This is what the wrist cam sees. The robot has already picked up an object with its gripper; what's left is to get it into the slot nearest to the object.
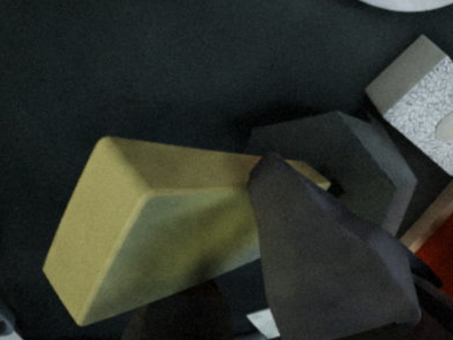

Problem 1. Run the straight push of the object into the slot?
No. Swing the object's back end 6 degrees farther from the camera, pivoting on its leading end. Twist it 15 degrees clockwise, as seen from its back end. Then slide it straight in.
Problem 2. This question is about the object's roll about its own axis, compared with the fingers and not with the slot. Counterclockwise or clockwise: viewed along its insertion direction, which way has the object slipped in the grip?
It has slipped counterclockwise in the grip.
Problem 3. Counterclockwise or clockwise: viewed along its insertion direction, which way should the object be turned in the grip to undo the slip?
It should be turned clockwise in the grip.
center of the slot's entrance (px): x=302, y=201
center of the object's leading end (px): x=294, y=204
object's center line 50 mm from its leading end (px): x=198, y=223
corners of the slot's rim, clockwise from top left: x=262, y=209, x=321, y=159, x=345, y=192, x=283, y=240
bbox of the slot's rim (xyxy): [262, 159, 345, 240]
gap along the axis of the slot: 5.9 mm
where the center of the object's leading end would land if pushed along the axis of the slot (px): x=302, y=203
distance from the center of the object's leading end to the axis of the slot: 0.4 mm
